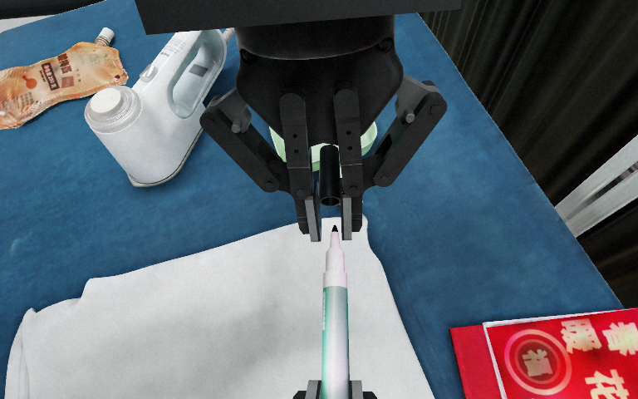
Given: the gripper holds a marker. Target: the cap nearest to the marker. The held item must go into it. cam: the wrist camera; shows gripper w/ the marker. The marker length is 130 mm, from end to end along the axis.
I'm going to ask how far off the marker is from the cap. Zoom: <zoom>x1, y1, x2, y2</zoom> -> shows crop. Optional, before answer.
<zoom>290, 180, 400, 290</zoom>
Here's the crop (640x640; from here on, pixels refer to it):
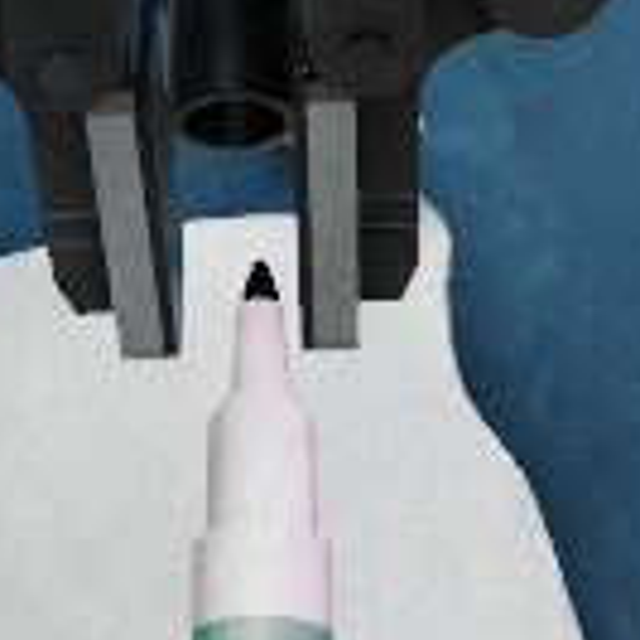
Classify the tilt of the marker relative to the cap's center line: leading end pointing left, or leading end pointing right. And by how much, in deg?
Right, 1°
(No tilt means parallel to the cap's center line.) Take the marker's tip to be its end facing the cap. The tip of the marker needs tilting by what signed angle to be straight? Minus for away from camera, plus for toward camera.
+6°
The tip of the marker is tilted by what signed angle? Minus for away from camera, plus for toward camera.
-6°
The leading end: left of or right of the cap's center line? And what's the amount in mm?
Right, 2.7 mm
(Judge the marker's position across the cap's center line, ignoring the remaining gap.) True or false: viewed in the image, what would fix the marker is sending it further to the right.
False
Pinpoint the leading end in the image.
(260, 262)
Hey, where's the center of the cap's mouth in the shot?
(233, 124)
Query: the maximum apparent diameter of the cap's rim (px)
104 px
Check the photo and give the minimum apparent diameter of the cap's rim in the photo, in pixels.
47 px
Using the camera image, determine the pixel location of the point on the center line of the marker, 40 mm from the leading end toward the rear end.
(261, 602)
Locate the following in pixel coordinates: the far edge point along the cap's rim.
(234, 147)
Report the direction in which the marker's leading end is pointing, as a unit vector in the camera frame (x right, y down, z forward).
[0.02, -0.84, 0.54]
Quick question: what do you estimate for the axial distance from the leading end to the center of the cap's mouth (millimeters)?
19.0 mm
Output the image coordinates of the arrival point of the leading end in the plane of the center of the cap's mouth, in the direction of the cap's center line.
(256, 113)
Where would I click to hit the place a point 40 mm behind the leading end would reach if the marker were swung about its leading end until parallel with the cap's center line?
(269, 614)
